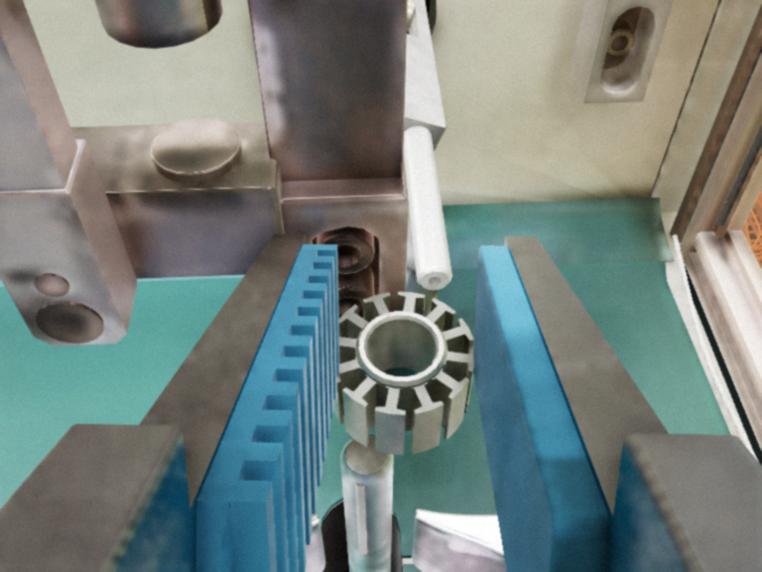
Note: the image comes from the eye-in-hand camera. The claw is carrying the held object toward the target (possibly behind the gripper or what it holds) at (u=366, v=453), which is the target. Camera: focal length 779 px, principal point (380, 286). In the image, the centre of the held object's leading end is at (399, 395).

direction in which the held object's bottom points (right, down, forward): [0.00, 0.63, 0.78]
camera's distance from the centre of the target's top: 11.0 cm
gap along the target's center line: 11.4 mm
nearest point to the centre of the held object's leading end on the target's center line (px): (365, 409)
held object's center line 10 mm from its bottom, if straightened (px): (401, 350)
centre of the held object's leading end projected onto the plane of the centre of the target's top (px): (398, 440)
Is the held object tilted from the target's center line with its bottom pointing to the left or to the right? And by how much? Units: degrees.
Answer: 0°
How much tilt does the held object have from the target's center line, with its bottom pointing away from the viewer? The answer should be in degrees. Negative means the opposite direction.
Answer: 1
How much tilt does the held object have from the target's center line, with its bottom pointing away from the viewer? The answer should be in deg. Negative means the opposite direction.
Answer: 1
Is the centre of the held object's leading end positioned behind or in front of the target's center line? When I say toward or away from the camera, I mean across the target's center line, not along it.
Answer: behind
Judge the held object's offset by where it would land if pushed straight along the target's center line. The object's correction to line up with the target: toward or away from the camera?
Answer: Toward
